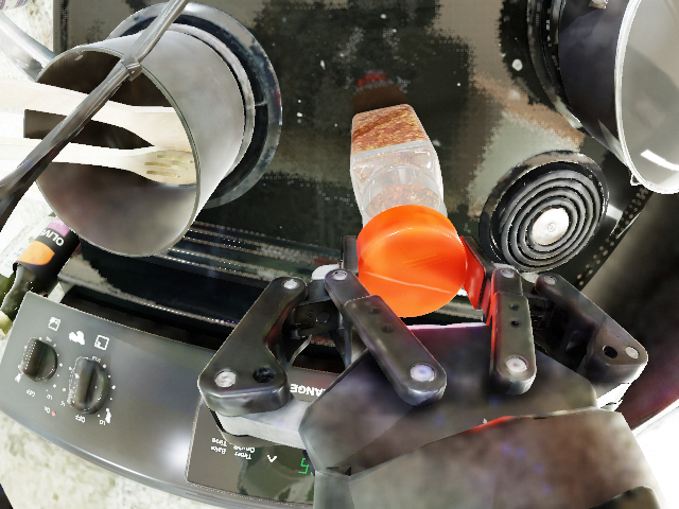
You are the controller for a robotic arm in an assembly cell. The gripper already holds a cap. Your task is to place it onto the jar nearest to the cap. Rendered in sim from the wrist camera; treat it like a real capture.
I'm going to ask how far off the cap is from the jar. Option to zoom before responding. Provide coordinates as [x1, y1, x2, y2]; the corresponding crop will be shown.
[290, 130, 470, 310]
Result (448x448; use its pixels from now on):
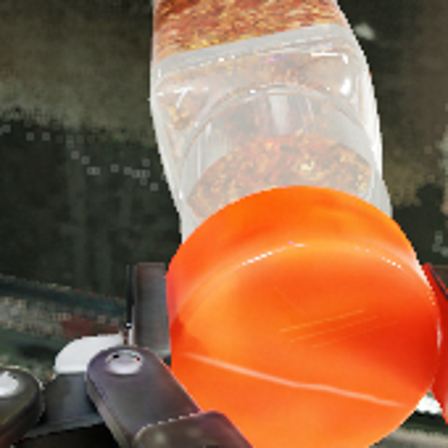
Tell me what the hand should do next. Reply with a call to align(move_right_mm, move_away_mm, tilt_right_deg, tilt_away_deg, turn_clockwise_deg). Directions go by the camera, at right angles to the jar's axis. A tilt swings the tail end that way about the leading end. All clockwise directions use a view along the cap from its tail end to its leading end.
align(2.0, -0.2, -3, 5, 0)
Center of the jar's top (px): (287, 228)
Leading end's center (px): (291, 303)
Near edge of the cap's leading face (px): (269, 186)
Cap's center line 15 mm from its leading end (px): (302, 347)
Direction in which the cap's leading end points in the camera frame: [0.02, -0.58, 0.82]
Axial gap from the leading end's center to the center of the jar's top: 2.60 cm
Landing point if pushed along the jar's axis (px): (279, 230)
